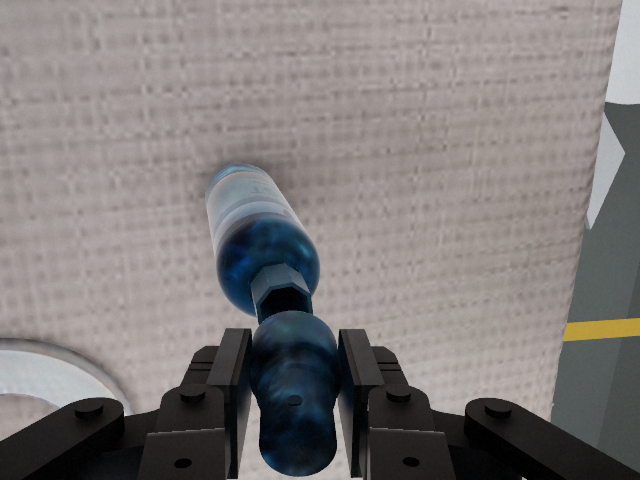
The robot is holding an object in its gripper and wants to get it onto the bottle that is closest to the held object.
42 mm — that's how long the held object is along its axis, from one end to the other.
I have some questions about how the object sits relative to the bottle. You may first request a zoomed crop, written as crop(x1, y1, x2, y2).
crop(150, 170, 430, 450)
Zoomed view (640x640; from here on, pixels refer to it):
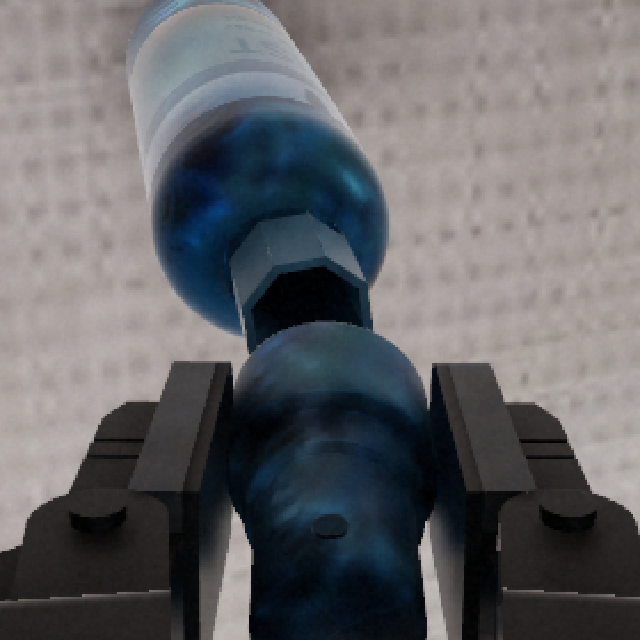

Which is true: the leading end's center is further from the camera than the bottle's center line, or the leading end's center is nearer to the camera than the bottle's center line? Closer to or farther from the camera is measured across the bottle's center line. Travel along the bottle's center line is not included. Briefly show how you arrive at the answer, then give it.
Leading end at (330, 403), bottle at (308, 320)
Gap along the axis ≈ 19.1 mm
Pushed straight on, it lands at (305, 335)
Its miss has a component of 13.4 px further from the camera
Scale that way ≈ 6.38 px/mm
Offset = 13.4 / 6.38 = 2.1 mm
=> further

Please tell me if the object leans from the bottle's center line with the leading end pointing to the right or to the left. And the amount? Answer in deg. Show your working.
Leading end at (330, 403)
30 mm back along its center line: (328, 554)
If it were straight, that would be at (382, 546)
The difference has a component of 53.2 px to the left
At about 9.64 px/mm, that's 53.2 / 9.64 = 5.5 mm
Its tail end leans asin(5.5 / 30) = 11° that way, so its leading end points to the right
=> right, 11°

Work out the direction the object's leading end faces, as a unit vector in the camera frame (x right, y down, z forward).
[-0.03, -0.35, 0.94]
